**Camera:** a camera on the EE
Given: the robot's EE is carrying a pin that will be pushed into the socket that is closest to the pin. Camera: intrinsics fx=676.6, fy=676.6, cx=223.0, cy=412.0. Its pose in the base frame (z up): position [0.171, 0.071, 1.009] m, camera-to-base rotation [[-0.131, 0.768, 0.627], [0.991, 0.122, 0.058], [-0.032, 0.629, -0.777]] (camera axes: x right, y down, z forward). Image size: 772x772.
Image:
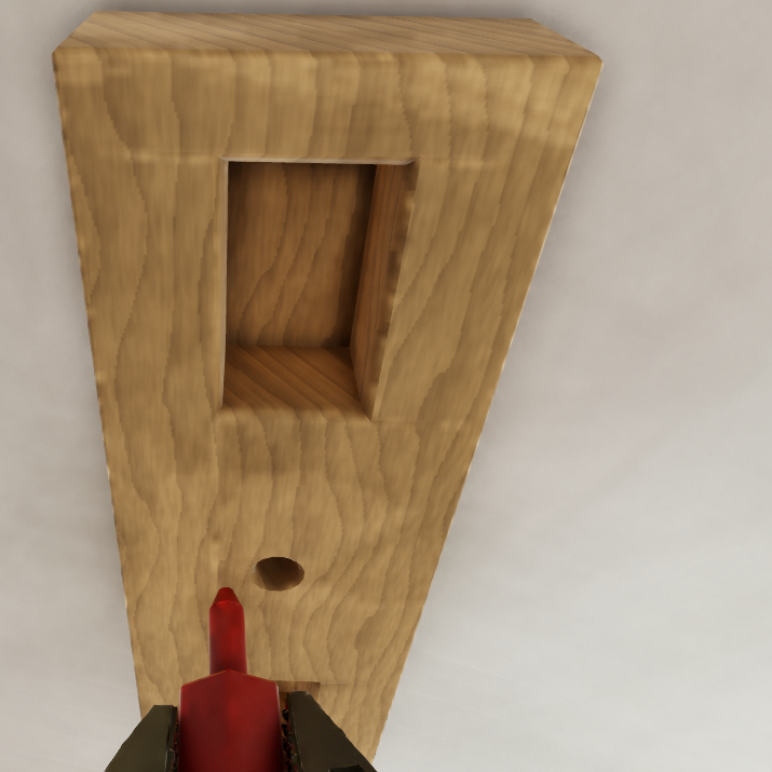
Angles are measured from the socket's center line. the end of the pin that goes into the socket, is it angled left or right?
left

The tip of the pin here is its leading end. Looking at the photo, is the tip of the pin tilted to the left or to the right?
To the left.

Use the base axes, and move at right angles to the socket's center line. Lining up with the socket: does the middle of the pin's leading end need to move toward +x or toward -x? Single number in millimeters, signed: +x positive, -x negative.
-4

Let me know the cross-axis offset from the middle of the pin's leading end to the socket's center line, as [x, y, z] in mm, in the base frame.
[-4.0, 9.8, 0.0]

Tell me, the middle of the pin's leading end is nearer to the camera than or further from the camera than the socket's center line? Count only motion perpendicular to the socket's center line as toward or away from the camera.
Further

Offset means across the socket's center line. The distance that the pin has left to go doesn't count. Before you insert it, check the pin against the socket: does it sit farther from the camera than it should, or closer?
Farther

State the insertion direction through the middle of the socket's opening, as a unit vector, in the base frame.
[0.00, 0.00, -1.00]
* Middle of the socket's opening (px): (276, 574)
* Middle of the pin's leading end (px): (225, 590)
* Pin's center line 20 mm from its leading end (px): (228, 684)
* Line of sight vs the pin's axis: 54°
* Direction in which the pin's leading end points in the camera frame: [-0.02, -0.63, 0.77]
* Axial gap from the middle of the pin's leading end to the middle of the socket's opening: 2 mm
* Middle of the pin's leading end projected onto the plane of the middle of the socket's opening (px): (226, 581)
